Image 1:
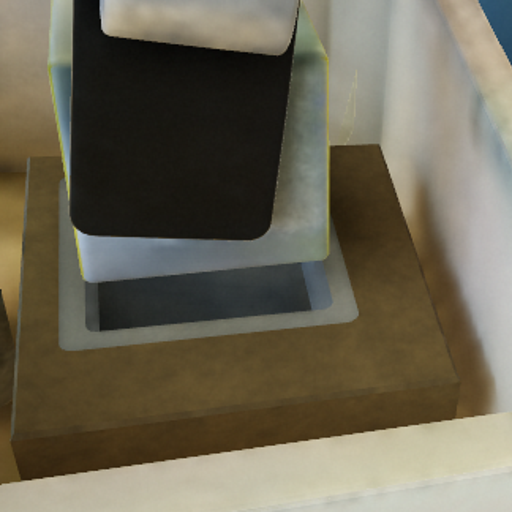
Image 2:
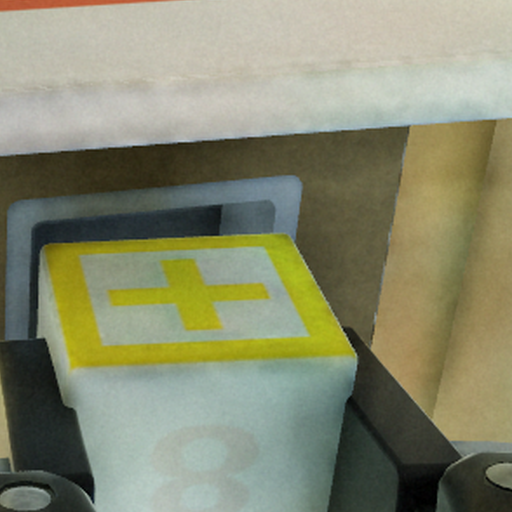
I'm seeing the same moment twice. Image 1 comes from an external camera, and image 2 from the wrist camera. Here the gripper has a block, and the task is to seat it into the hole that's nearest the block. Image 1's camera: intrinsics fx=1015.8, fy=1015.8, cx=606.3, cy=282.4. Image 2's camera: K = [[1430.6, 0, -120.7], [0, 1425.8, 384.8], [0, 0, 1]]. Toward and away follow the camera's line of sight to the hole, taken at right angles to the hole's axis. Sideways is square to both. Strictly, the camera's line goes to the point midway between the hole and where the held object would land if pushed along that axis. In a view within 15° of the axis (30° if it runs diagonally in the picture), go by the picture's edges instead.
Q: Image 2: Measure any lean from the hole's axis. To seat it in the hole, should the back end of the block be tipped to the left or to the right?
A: right
